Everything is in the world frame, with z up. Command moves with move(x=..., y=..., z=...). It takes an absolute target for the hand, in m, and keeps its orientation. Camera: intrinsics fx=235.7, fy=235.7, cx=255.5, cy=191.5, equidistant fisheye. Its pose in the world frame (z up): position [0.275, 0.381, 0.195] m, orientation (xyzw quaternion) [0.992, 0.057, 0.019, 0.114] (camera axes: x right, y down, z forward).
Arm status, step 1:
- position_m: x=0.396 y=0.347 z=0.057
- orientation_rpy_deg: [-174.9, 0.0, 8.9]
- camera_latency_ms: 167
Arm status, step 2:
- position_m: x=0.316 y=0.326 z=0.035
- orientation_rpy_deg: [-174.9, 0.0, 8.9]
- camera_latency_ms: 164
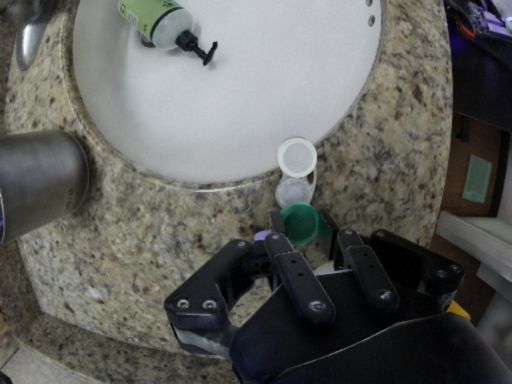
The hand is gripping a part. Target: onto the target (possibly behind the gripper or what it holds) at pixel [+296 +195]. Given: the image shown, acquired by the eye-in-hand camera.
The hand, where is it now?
x=0.316 y=0.326 z=0.035
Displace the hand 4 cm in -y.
move(x=0.316, y=0.286, z=0.035)
